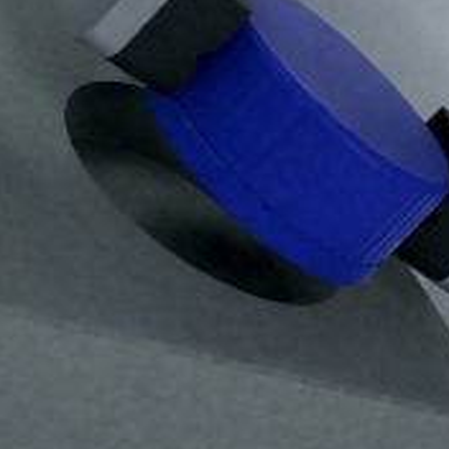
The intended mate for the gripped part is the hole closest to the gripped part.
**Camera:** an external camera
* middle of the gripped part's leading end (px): (257, 172)
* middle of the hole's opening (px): (207, 187)
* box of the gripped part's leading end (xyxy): [143, 64, 366, 287]
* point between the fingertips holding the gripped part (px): (260, 157)
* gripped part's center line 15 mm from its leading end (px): (333, 95)
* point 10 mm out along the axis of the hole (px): (247, 132)
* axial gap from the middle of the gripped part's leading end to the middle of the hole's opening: 6.2 mm
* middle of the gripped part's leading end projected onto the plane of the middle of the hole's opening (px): (232, 206)

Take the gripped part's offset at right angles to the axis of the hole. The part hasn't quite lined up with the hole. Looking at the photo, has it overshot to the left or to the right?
It has overshot to the right.

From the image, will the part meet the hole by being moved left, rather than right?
Yes

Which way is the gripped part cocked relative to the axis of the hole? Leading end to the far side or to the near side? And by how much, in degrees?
near side, 4°

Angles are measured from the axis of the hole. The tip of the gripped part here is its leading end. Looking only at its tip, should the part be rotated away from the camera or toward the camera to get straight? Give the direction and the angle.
Away from the camera, 4°

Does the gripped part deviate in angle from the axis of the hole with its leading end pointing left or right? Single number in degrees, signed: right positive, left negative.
-8
